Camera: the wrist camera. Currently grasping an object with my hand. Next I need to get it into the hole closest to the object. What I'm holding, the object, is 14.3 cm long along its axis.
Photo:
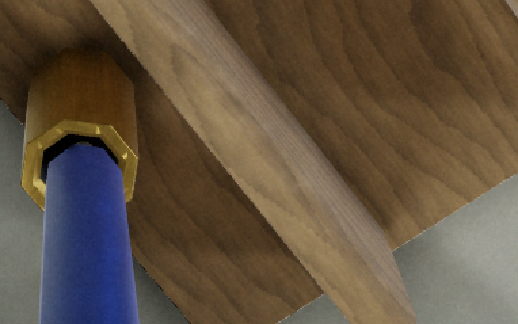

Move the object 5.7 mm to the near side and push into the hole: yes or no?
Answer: No. That move goes the wrong way. Swing the object's tail end 10.1 degrees to the far side, pivoting on its leading end. Move the object 5.7 mm to the far side. Then push it straight in.
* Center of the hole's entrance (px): [79, 172]
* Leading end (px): [82, 150]
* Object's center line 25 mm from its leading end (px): [84, 205]
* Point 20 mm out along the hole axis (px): [79, 240]
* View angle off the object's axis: 16.5 degrees
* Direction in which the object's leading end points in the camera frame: [0.01, -0.16, 0.99]
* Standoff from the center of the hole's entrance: 4.1 mm
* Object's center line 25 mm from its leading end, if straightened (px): [83, 236]
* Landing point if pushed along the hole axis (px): [82, 137]
